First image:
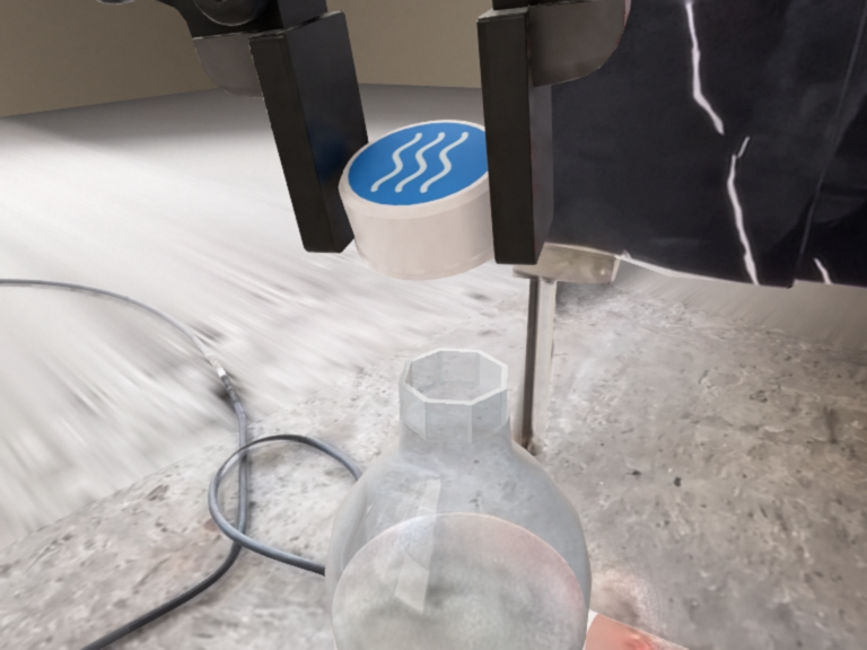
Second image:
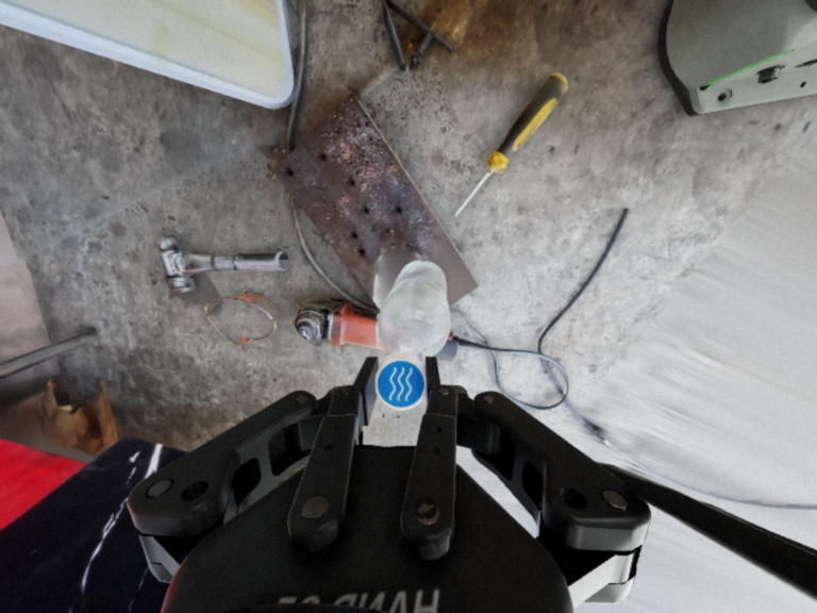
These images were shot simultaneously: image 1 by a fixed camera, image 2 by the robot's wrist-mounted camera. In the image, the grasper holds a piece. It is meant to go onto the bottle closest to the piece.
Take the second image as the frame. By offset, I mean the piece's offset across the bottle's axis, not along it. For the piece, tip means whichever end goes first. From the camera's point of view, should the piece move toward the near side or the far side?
Toward the far side.
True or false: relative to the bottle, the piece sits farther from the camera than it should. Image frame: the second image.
False
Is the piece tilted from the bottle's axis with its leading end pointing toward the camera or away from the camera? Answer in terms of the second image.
Away
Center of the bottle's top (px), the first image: [454, 373]
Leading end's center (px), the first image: [436, 225]
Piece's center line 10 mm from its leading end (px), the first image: [426, 180]
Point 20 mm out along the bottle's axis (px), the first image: [453, 294]
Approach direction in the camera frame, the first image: [0.02, 0.89, 0.45]
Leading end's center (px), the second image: [402, 377]
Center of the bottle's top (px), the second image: [408, 356]
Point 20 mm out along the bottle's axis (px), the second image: [405, 372]
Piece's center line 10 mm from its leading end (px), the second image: [401, 382]
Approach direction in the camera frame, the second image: [0.10, -0.36, 0.93]
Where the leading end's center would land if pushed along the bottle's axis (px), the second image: [408, 346]
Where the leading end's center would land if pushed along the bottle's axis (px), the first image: [439, 394]
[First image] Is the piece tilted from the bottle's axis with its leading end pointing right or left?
Right
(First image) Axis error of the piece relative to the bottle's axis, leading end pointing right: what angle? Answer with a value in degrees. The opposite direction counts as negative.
+10
